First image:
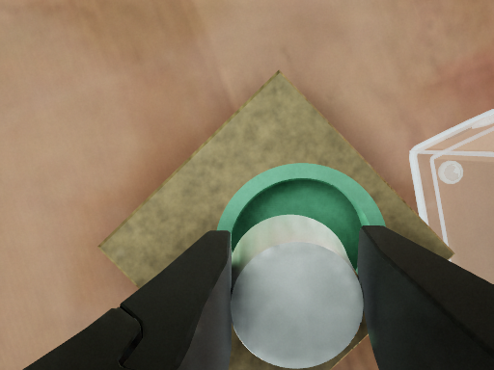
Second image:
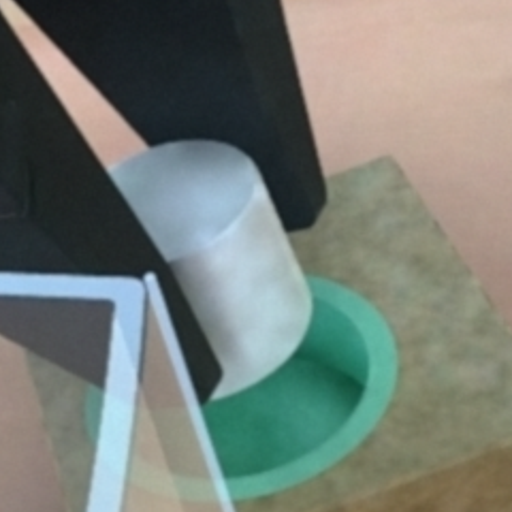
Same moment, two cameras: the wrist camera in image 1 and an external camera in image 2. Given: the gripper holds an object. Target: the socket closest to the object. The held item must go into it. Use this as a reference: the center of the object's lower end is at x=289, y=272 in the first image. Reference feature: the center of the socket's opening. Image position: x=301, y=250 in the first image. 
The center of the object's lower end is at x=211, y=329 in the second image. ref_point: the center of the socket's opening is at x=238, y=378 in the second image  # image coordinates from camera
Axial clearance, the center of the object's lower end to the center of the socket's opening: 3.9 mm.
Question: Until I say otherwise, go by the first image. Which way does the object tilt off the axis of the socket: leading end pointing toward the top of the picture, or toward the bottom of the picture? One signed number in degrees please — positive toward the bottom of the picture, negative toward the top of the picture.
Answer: -5
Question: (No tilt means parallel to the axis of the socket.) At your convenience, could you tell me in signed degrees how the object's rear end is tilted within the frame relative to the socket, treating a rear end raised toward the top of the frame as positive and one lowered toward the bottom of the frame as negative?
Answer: -5°
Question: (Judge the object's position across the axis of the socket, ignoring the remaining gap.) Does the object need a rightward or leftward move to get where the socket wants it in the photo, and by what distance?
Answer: Rightward, 2.7 mm
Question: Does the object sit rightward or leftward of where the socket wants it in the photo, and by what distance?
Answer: Leftward, 2.7 mm
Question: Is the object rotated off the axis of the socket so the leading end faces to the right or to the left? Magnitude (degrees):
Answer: 0 deg
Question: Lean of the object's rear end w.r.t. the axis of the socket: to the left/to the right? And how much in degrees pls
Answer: 0 deg
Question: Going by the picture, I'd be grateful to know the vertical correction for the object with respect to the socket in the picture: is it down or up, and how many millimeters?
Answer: Up, 3.7 mm
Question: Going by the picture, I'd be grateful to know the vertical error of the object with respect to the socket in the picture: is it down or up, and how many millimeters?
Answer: Down, 3.7 mm
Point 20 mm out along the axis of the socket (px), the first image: x=312, y=271
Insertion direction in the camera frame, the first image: [0.01, -0.07, 1.00]
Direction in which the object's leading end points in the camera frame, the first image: [0.00, -0.15, 0.99]
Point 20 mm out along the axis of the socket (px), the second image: x=193, y=238
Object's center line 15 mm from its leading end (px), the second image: x=167, y=224
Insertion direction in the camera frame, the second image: [0.29, 0.82, 0.49]
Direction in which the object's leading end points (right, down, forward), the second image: [0.36, 0.82, 0.44]
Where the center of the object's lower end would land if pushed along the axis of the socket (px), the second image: x=219, y=355
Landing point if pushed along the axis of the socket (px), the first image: x=287, y=268
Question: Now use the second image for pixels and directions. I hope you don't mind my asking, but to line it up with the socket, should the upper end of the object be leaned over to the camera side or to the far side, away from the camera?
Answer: Camera side
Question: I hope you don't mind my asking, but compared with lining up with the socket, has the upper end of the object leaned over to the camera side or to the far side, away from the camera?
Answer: Far side
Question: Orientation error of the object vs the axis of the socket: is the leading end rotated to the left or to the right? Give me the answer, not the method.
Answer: Right
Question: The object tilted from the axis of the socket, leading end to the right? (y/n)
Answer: Yes
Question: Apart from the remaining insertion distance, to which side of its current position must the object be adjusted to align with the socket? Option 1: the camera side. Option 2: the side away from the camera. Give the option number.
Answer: 1
